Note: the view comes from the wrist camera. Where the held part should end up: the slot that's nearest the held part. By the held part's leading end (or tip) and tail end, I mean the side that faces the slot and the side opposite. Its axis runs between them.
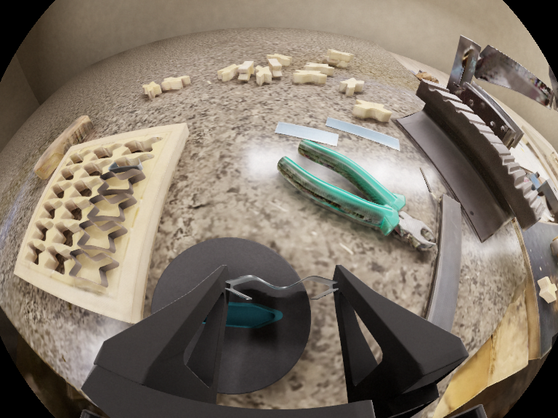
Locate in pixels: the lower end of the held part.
(281,289)

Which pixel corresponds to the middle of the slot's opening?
(224,313)

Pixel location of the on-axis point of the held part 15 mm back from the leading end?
(281,288)

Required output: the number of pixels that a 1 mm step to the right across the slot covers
1.6

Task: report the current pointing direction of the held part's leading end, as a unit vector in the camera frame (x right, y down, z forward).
[0.00, 0.41, 0.91]

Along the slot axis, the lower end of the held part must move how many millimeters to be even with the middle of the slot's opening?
Hard to tell when looking along the axis: probably 0 to 7 mm. A side view would settle it.

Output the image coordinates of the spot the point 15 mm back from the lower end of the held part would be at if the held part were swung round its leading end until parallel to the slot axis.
(282,284)

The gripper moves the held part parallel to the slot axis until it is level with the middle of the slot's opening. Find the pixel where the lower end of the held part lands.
(281,290)

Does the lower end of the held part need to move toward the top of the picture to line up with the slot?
No

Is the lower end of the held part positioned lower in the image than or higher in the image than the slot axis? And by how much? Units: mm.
16 mm higher

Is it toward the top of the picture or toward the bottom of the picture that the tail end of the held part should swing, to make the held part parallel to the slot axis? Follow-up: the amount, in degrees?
8° up

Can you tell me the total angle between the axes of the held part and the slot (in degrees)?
9
